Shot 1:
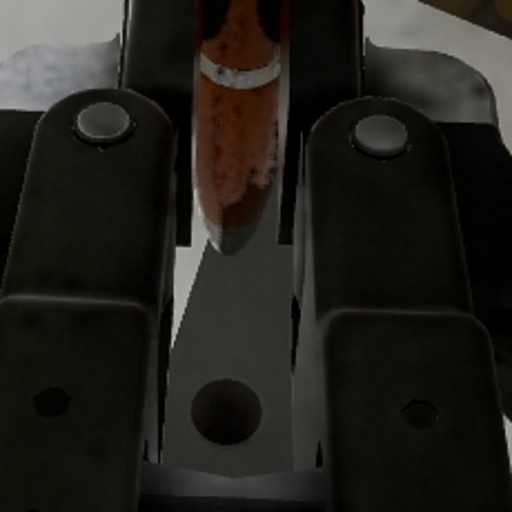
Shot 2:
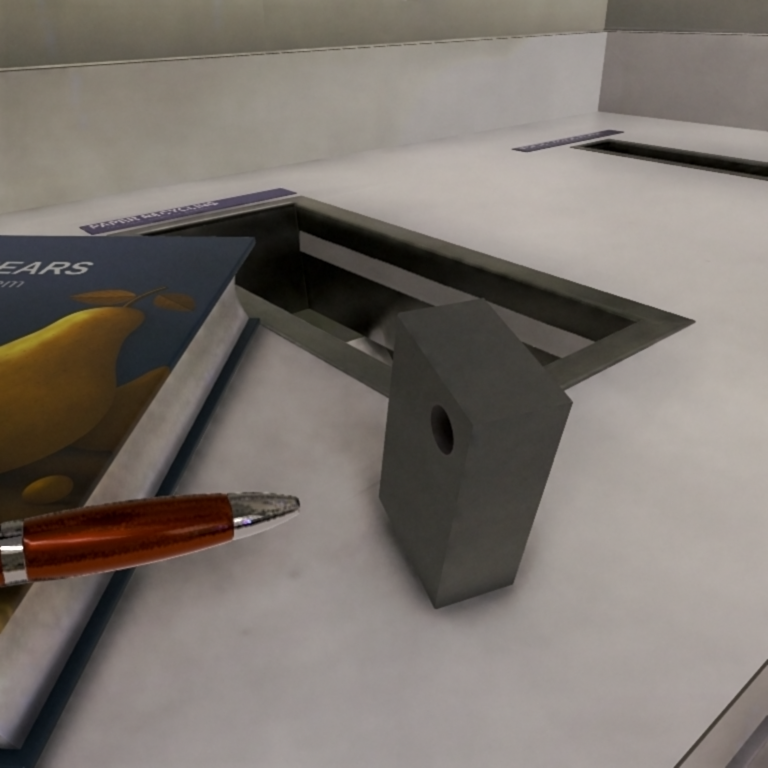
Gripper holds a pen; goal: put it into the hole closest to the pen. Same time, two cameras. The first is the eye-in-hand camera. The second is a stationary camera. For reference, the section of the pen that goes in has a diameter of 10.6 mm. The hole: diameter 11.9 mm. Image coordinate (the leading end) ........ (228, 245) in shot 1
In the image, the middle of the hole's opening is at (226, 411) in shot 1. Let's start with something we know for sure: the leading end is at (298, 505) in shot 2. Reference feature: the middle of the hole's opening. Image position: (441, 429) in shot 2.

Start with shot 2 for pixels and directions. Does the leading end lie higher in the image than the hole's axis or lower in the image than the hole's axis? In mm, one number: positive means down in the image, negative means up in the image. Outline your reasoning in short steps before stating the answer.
Leading end at (298, 505), hole at (441, 429)
Gap along the axis ≈ 35.1 mm
Pushed straight in, it lands at (443, 468)
Its miss has a component of 37.6 px down in the image
Scale that way ≈ 4.35 px/mm
Offset = 37.6 / 4.35 = 8.6 mm
So: +8.6
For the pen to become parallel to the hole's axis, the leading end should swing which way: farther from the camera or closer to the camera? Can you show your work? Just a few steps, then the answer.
If it were straight, the pen would be seen about 80° from end-on
It's seen about 76° from end-on
Its back end leans 80 - 76 = 4° closer to the camera, so its leading end points farther from the camera
So: Closer
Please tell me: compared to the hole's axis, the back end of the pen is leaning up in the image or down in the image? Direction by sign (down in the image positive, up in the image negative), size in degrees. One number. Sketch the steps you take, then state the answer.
Leading end at (298, 505)
50 mm back along its center line: (45, 547)
If it were straight, that would be at (50, 568)
The difference has a component of 22.0 px up in the image
At about 5.23 px/mm, that's 22.0 / 5.23 = 4.2 mm
Its back end leans asin(4.2 / 50) = 5° that way, so its leading end points down in the image
So: -5
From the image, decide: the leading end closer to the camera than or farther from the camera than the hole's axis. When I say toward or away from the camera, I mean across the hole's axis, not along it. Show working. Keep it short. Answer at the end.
Shot 2: leading end at (298, 505), hole at (441, 429)
Shot 1: leading end at (228, 245), hole at (226, 411)
Let g be the gap along the axis, d the offset away from shot 2's camera, and s the offset downward in shot 2
s ≈ 8.6 mm
In shot 2 it looks 34.1 mm out along the axis: 0.92 g + 0.39 d - 0.01 s = 34.1
In shot 1 it looks -2.0 mm across the axis (right is positive): 0.77 d - 0.64 s = -2.0
Solving: g = 35.2 mm, d = 4.6 mm
So: Farther
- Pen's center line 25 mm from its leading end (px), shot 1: (234, 162)
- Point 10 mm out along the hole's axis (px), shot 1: (228, 383)
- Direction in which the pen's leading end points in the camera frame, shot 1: [-0.02, 0.55, 0.83]
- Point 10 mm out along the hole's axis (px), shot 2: (401, 439)
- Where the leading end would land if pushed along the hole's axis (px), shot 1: (219, 358)
